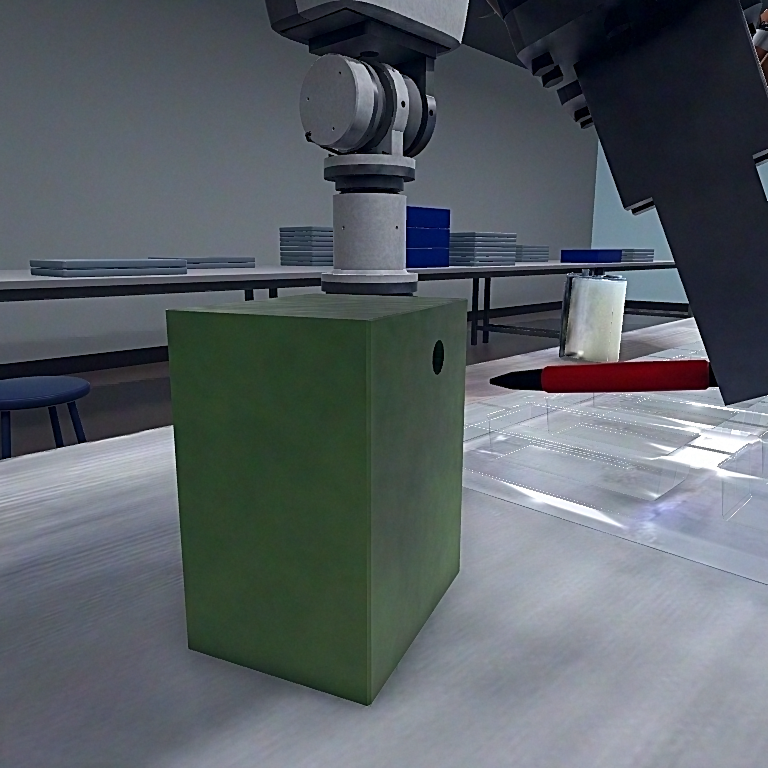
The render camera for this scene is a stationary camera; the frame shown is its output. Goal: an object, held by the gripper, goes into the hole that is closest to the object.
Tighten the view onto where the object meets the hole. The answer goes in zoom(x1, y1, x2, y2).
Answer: zoom(390, 220, 640, 470)
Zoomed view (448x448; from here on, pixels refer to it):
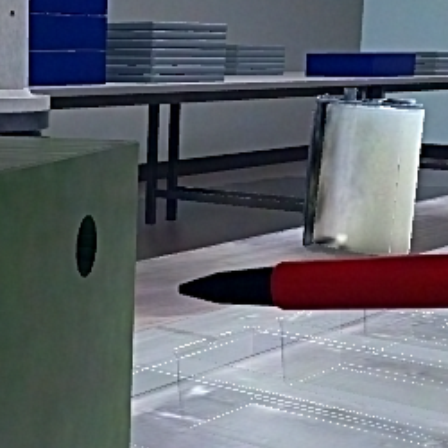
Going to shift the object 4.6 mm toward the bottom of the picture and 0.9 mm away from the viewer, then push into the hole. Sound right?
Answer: No. That move goes the wrong way. Swing the object's back end 6° toward the bottom of the picture and 3° away from the viewer, pivoting on its leading end. Move the object 4.6 mm toward the top of the picture and 0.9 mm away from the viewer. Then slide it straight in.
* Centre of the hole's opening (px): [86, 246]
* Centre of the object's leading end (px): [179, 289]
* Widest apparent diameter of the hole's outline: 63 px
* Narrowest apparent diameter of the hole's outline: 20 px
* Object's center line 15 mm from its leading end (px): [300, 285]
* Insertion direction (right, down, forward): [-0.91, -0.09, 0.40]
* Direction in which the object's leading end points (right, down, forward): [-0.89, 0.03, 0.45]
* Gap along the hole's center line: 13.1 mm
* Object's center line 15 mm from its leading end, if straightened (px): [301, 299]
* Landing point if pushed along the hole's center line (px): [81, 280]
